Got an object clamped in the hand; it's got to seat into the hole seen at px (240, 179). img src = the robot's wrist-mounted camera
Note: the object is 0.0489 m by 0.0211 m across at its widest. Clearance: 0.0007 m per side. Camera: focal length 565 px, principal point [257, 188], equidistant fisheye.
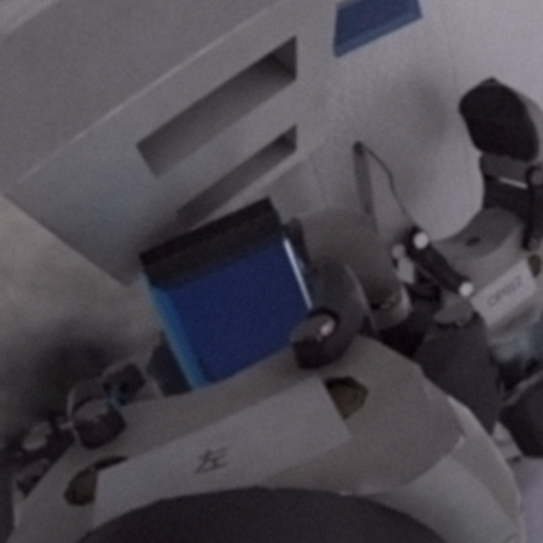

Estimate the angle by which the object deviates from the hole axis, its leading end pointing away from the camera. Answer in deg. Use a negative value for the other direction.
-1
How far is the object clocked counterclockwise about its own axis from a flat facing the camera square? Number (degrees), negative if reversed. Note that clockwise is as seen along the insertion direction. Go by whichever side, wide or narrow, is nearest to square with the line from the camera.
7
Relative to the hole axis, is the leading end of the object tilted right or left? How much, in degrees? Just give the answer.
Right, 15 deg
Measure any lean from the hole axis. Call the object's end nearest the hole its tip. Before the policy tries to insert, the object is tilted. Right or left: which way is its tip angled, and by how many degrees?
Right, 15 degrees
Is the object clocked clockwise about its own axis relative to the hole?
No
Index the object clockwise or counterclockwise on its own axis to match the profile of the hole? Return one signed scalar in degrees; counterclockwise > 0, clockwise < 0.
-6
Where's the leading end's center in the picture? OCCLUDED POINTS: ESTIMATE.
[207, 229]
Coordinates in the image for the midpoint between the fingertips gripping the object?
[247, 320]
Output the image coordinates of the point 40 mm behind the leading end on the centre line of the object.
[253, 340]
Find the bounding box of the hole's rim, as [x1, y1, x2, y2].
[174, 122, 297, 231]
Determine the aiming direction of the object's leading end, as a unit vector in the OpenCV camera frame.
[-0.39, -0.87, 0.32]
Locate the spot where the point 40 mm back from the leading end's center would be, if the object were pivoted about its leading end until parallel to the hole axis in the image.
[281, 323]
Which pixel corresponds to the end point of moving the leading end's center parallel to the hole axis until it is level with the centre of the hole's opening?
[194, 212]
